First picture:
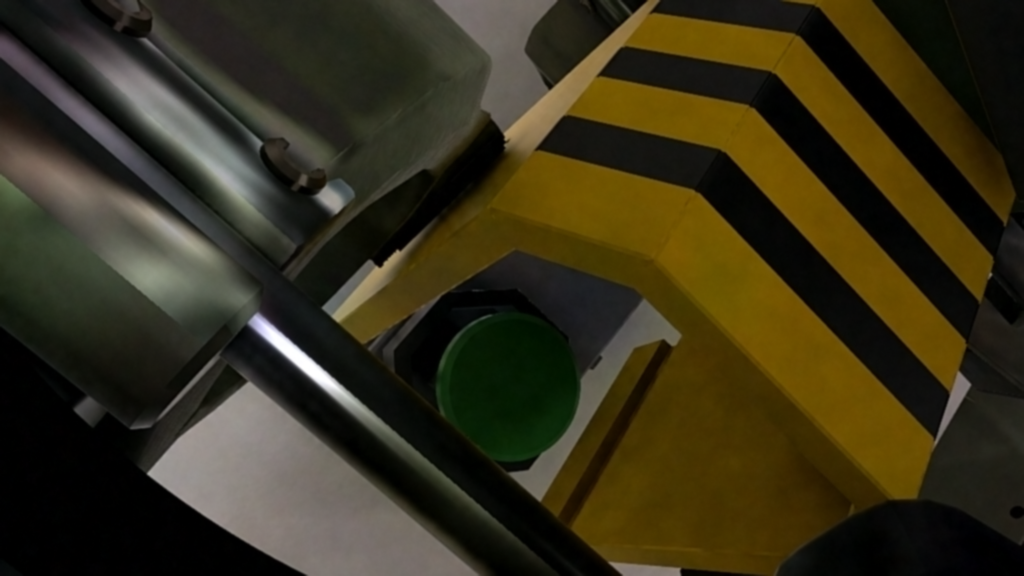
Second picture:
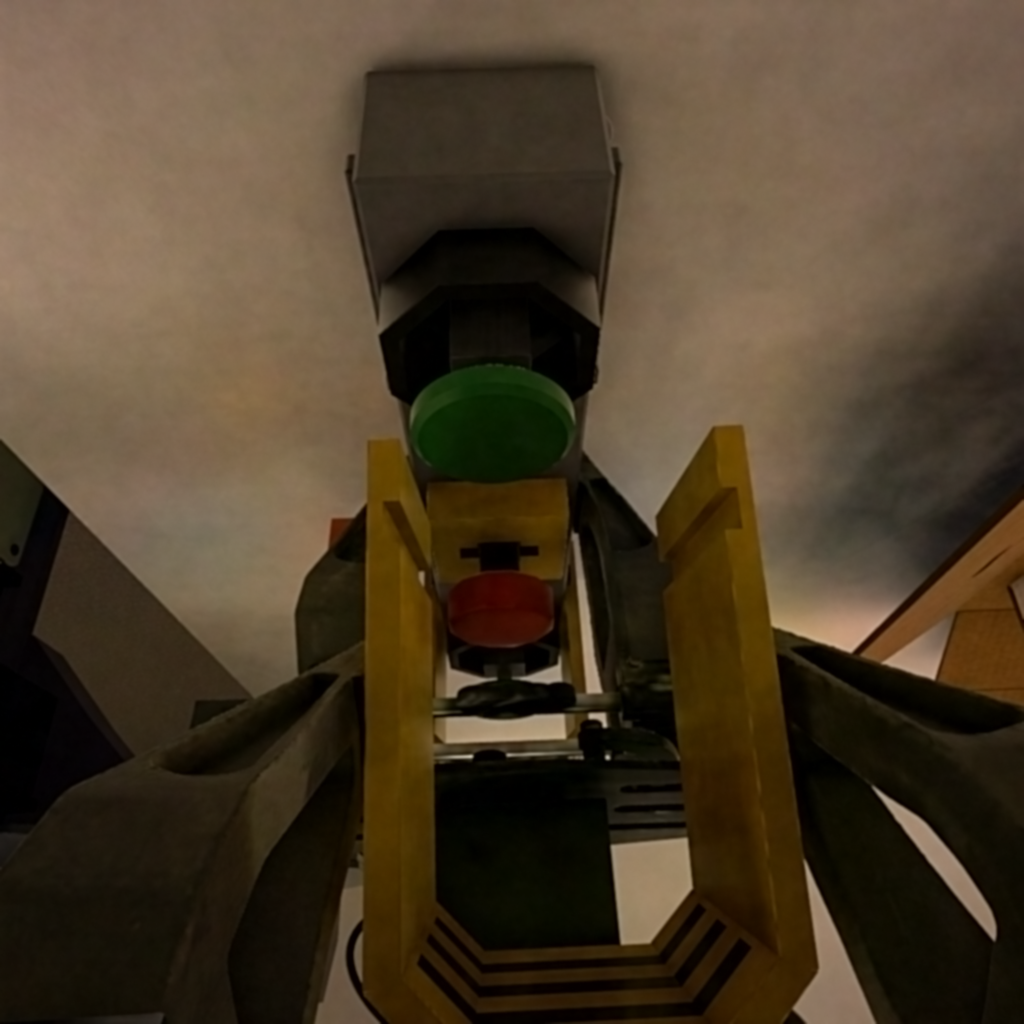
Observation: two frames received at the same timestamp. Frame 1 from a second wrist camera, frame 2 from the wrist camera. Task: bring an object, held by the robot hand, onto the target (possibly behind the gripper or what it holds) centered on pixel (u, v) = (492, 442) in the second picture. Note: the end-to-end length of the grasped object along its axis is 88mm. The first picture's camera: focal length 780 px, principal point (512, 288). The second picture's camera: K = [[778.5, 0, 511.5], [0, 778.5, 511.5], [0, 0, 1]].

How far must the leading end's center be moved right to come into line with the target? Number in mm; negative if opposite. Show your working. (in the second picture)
Leading end at (548, 482), target at (492, 442)
Gap along the axis ≈ 10.0 mm
Pushed straight on, it lands at (545, 439)
Its miss has a component of 52.7 px right
Scale that way ≈ 5.17 px/mm
Offset = 52.7 / 5.17 = 10.2 mm
=> -10.2
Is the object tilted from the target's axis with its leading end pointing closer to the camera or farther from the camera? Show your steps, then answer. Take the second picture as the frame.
If it were straight, the object would be seen about 57° from end-on
It's seen about 71° from end-on
Its back end leans 71 - 57 = 14° farther from the camera, so its leading end points closer to the camera
=> Closer
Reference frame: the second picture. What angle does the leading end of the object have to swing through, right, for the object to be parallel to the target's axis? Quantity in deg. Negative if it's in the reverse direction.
0
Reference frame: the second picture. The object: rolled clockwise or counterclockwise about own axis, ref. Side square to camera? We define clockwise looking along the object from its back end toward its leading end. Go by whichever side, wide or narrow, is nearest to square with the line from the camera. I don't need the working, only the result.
Clockwise
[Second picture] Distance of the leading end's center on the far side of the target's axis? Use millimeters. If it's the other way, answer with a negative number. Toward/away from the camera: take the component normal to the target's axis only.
-0.1
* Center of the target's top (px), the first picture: (515, 386)
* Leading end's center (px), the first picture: (494, 358)
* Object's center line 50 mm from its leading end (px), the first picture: (647, 298)
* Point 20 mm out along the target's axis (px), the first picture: (549, 392)
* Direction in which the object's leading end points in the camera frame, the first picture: [-0.46, 0.25, 0.85]
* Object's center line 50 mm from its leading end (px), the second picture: (565, 764)
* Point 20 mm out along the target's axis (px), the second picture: (495, 532)
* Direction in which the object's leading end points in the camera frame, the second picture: [-0.04, -0.96, 0.29]
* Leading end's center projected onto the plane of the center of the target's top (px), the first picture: (479, 357)
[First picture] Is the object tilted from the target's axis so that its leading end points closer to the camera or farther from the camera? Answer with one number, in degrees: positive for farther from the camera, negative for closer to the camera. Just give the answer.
-8
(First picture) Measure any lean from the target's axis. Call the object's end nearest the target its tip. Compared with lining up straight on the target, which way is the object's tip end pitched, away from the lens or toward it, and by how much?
Toward the lens, 8°
